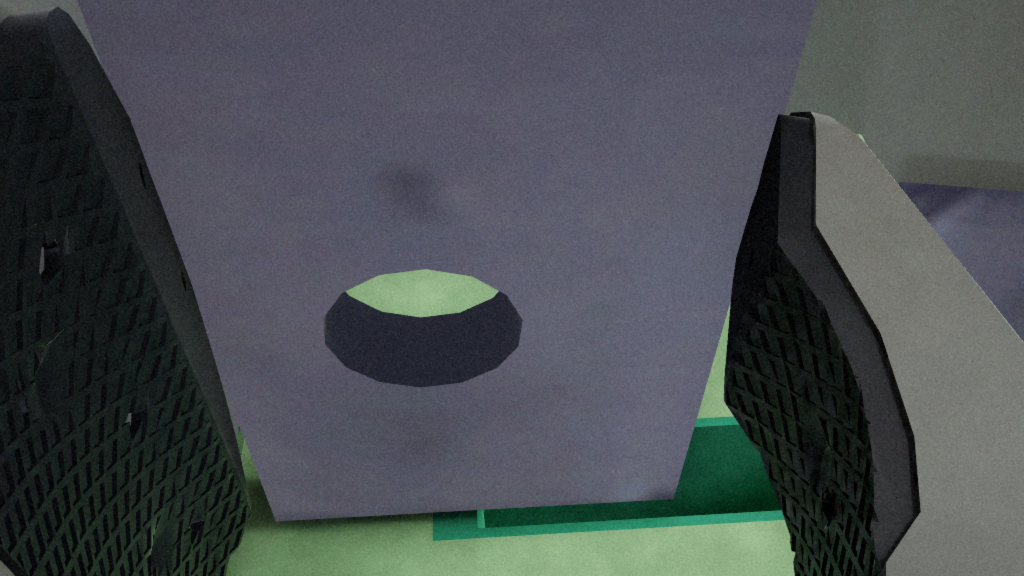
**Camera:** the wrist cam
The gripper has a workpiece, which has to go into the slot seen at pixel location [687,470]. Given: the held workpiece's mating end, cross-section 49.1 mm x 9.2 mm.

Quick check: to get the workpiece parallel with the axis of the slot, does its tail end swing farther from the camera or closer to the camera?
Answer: farther
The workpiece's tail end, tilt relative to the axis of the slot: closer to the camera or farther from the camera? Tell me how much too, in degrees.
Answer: closer, 7°
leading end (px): (474, 476)
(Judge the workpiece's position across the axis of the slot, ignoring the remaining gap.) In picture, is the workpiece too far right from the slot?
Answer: No
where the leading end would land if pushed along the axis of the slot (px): (476, 492)
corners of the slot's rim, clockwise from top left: (475, 440), (882, 415), (914, 502), (477, 528)
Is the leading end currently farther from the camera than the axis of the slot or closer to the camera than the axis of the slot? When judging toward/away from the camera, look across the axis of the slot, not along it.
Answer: closer
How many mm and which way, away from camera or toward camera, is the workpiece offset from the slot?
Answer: 3.8 mm toward the camera.
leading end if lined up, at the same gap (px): (689, 453)
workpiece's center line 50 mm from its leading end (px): (448, 203)
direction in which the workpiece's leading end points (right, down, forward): [0.02, 0.62, 0.79]
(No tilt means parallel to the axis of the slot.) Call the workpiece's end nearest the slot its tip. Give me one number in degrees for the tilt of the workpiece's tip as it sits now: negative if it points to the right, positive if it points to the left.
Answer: +2°
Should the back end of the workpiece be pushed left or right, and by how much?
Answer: Left, 2°
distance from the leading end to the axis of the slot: 26.9 mm
